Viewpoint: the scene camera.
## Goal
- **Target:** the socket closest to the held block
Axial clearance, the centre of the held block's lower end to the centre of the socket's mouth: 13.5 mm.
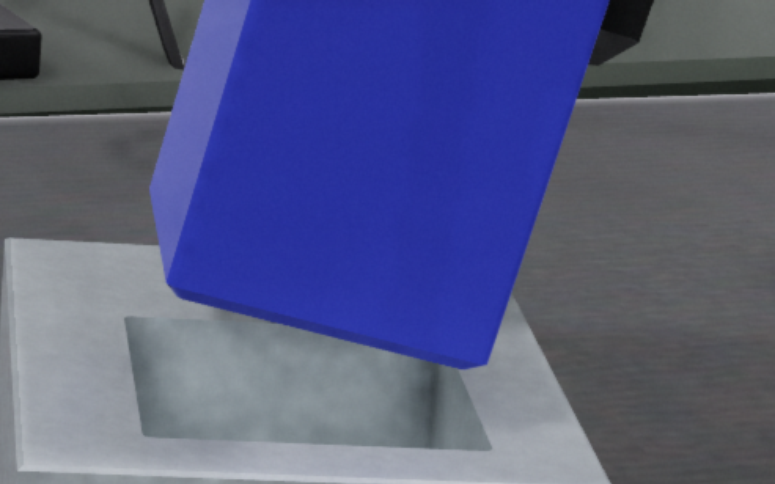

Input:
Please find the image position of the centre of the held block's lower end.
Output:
[308, 286]

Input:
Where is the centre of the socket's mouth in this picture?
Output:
[301, 380]

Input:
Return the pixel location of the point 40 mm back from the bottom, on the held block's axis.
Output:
[391, 20]

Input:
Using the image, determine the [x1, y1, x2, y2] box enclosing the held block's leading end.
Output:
[148, 200, 480, 377]

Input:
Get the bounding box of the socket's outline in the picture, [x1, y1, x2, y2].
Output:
[123, 315, 493, 451]

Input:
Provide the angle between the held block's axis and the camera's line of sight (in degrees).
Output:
73.8°

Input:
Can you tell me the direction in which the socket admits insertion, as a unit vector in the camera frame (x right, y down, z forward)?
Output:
[-0.11, 0.93, 0.34]

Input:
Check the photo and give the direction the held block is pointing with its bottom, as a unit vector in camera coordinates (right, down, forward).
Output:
[-0.30, 0.91, 0.29]

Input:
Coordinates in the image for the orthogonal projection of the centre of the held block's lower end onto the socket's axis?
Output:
[309, 291]

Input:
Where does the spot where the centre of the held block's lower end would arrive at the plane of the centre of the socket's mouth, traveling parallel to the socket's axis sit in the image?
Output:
[300, 374]

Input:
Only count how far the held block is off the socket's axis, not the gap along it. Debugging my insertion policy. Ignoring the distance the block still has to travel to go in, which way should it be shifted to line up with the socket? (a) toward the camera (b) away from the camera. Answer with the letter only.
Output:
a

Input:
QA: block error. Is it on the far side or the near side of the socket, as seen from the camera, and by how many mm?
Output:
Far side, 2.5 mm

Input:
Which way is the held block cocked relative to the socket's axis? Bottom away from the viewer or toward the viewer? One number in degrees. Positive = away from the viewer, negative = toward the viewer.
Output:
-2.1

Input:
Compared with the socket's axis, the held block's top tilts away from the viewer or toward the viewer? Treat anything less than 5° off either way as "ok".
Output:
ok

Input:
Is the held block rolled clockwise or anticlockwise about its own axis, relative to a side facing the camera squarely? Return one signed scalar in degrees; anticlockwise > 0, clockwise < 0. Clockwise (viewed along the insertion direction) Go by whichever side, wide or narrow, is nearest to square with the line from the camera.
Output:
11.0

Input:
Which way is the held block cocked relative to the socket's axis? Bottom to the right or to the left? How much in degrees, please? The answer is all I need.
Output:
left, 11.5°
